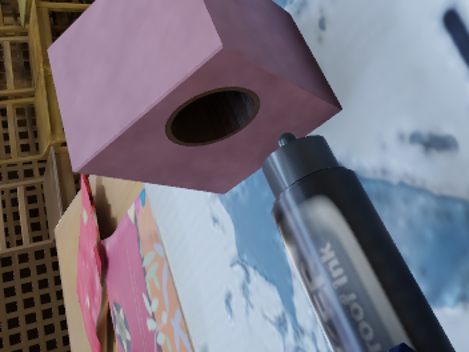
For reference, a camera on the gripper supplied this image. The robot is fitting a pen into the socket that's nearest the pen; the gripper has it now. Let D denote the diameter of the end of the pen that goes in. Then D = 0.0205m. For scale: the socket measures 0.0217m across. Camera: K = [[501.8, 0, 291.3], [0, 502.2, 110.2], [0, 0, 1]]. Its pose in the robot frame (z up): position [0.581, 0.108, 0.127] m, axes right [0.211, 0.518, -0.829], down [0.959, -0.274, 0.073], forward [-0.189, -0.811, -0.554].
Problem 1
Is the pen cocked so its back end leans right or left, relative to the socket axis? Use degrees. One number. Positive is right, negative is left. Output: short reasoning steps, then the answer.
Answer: Leading end at [283, 133]
30 mm back along its center line: [343, 253]
If it were straight, that would be at [339, 254]
The difference has a component of 4.5 px right
At about 4.9 px/mm, that's 4.5 / 4.9 = 0.9 mm
Its back end leans asin(0.9 / 30) = 2° that way, so its leading end points left
Final answer: 2
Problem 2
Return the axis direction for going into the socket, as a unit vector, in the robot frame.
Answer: [-0.93, -0.37, 0.00]
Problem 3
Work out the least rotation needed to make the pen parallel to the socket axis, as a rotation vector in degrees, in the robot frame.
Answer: [1, -2, 1]
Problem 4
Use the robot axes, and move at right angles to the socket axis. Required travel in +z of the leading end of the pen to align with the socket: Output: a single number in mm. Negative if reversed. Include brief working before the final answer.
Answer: Move right ≈ -13.8 mm, along [-0.20, 0.51, -0.84]
Move away from the camera ≈ 4.2 mm, along [0.31, -0.78, -0.54]
z: -13.8 × -0.84 + 4.2 × -0.54 = 9.3 mm
Final answer: 9.3
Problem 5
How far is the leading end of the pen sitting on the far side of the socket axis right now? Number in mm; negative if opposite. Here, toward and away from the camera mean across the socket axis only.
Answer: -4.2
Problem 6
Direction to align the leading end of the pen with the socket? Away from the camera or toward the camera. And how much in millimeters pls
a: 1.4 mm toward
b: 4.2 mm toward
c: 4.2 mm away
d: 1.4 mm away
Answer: c
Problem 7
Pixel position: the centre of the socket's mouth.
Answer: [214, 118]
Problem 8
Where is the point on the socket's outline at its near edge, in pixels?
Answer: [202, 96]
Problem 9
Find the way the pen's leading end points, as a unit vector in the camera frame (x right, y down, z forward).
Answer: [-0.42, -0.79, 0.44]
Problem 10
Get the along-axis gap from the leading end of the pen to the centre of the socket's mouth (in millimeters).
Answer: 13.7 mm
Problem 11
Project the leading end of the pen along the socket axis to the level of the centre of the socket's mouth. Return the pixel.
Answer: [262, 88]
